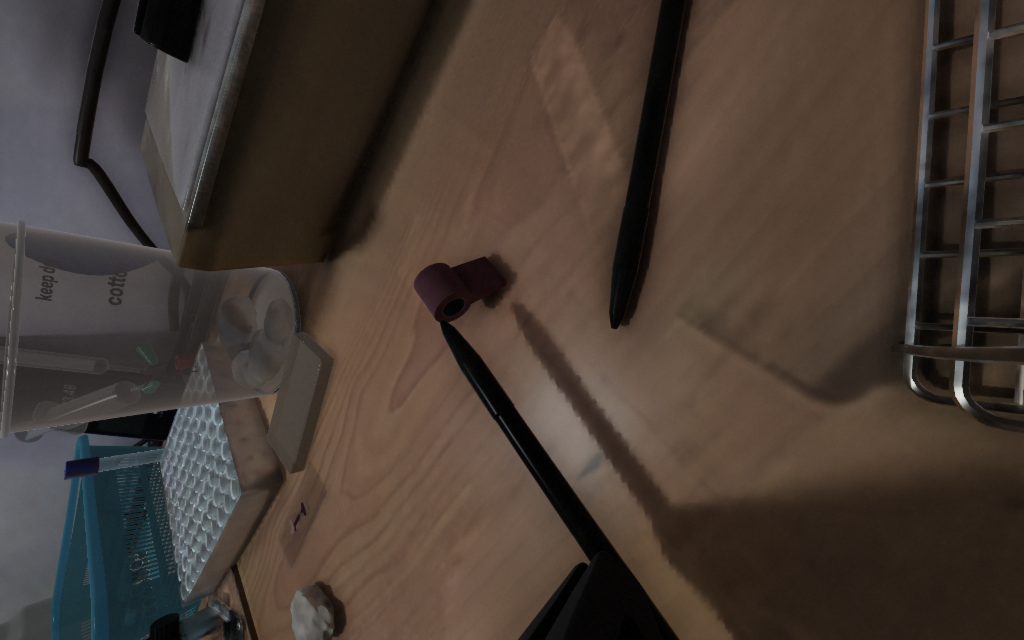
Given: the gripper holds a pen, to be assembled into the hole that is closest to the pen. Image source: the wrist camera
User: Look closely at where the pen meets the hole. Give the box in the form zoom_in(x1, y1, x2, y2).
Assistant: zoom_in(390, 260, 500, 370)
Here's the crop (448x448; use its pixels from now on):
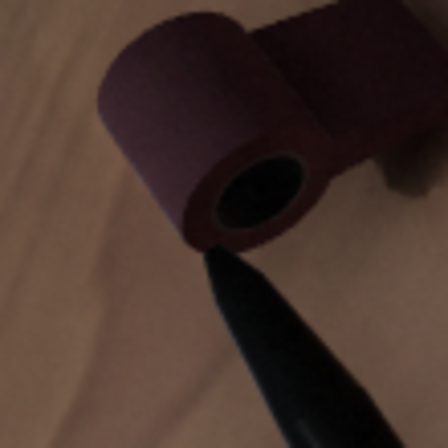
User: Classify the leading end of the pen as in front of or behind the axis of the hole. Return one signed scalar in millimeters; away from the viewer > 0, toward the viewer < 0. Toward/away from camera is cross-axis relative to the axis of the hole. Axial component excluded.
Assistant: -4
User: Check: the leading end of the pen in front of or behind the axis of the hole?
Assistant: in front
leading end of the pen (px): [212, 249]
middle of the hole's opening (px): [260, 193]
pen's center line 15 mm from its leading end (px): [297, 374]
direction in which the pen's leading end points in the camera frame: [-0.58, -0.73, 0.37]
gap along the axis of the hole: 5 mm
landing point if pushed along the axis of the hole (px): [186, 213]
